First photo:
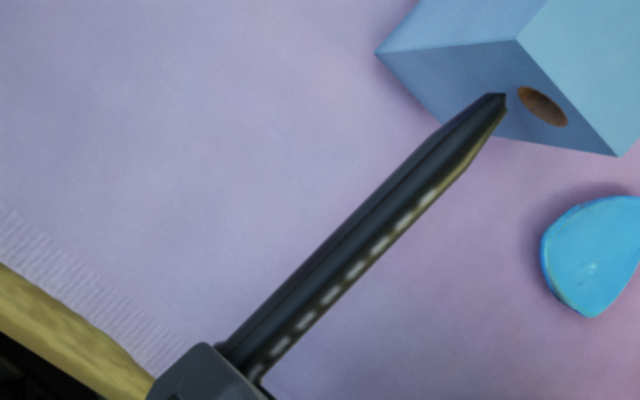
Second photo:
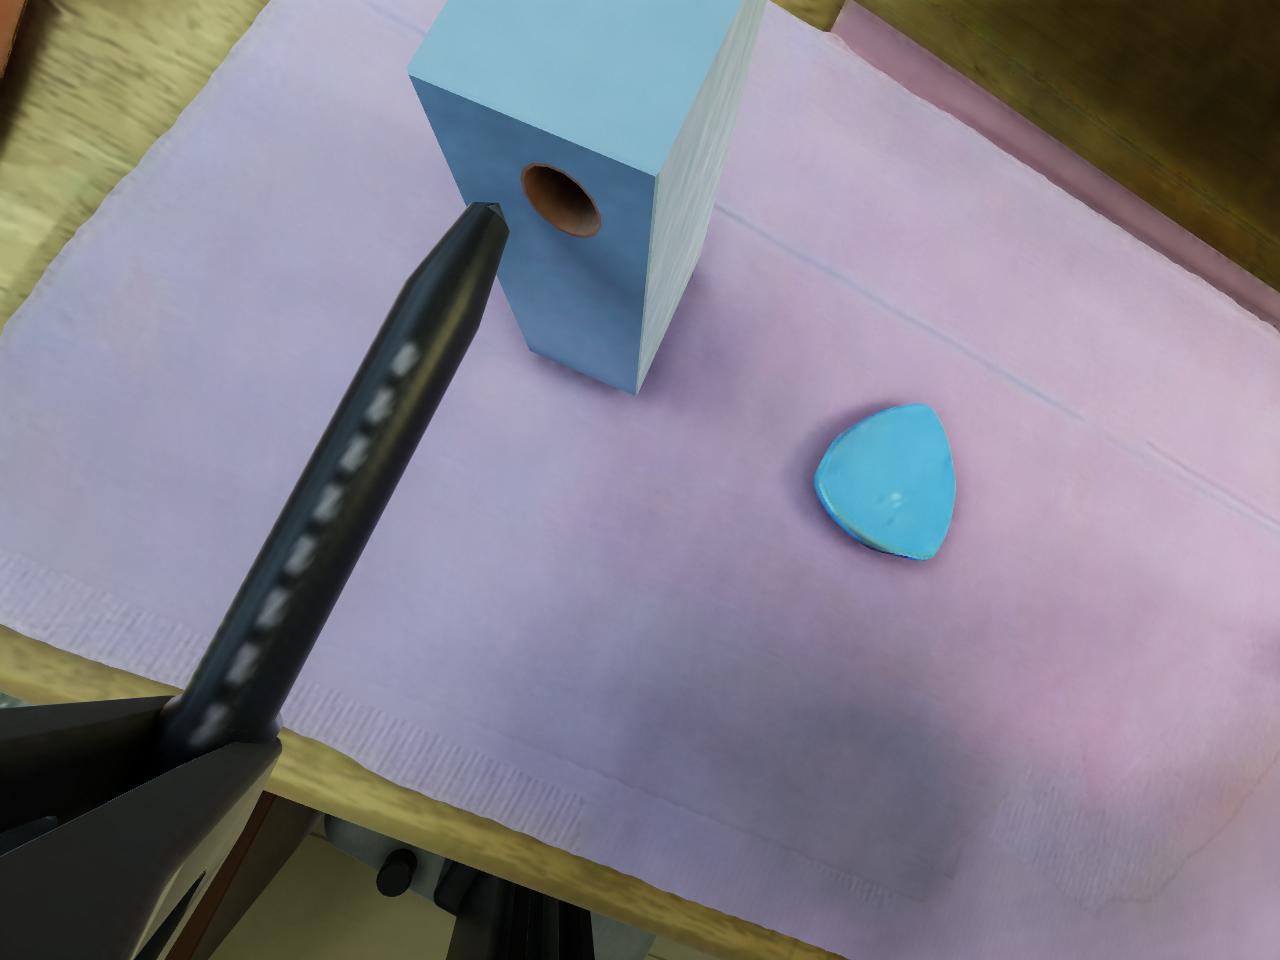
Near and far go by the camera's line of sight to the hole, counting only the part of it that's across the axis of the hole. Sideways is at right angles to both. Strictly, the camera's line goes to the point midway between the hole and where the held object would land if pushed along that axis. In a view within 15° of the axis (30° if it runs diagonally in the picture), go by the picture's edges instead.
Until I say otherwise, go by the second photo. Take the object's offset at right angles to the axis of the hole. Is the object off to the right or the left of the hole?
It's off to the left.
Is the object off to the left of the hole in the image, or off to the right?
It's off to the left.
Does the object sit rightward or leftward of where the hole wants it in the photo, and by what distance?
Leftward, 7.3 mm
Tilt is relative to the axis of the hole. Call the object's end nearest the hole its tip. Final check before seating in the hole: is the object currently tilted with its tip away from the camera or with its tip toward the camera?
It is tilted with its tip 4° toward the camera.
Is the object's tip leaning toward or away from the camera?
It's leaning toward the camera.
